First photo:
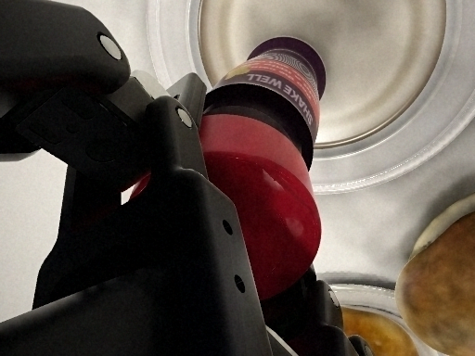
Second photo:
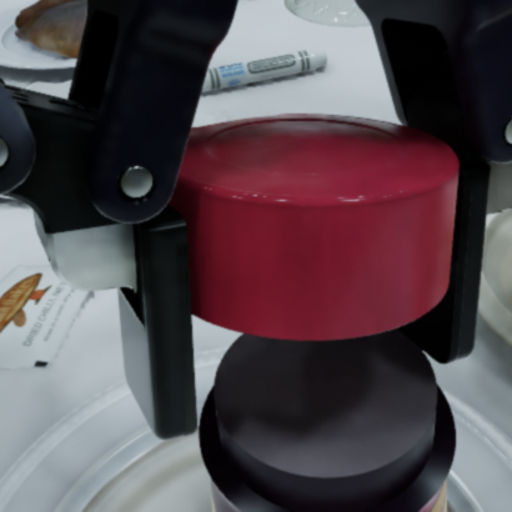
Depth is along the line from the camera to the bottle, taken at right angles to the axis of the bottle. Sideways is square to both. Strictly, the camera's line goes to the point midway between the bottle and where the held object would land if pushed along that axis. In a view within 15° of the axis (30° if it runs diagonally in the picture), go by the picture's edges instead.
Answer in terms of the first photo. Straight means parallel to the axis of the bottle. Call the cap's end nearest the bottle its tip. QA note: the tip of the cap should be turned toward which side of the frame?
Right

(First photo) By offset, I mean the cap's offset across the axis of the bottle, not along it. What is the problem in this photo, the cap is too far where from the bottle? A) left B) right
B

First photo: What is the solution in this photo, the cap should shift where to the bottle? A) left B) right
A

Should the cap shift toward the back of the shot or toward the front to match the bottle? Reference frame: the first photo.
Toward the back

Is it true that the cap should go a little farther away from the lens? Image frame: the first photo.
Yes

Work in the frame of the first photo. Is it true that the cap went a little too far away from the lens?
No
